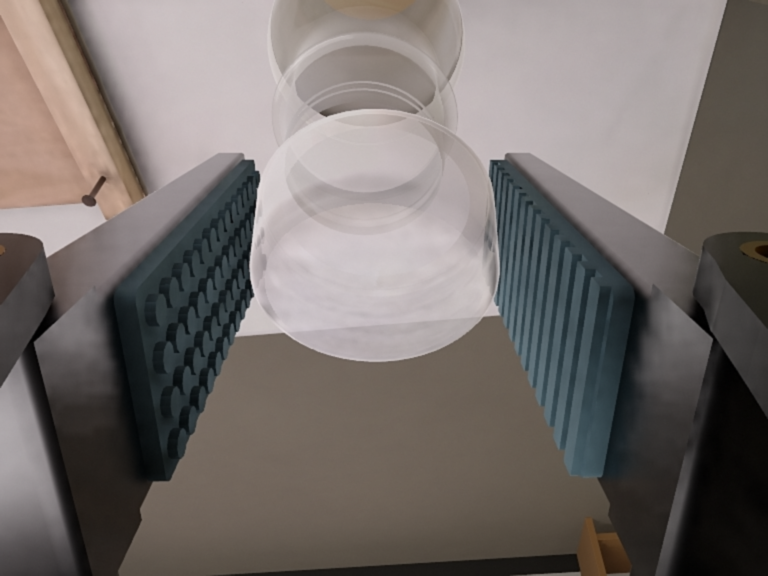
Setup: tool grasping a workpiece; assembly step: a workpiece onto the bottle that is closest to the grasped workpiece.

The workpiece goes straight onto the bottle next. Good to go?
No. Move the workpiece 2.4 mm left and 3.0 mm farther from the camera. Then push it straight on.
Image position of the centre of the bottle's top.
(364, 166)
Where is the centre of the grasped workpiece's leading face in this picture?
(375, 210)
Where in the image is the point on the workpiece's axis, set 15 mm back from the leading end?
(375, 267)
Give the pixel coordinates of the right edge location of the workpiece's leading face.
(491, 212)
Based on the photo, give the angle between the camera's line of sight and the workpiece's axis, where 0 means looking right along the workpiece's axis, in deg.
39
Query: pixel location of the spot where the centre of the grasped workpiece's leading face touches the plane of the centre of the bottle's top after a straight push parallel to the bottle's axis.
(375, 153)
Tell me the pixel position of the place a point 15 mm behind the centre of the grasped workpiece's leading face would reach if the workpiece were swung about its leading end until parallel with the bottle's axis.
(376, 265)
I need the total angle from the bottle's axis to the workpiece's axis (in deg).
1
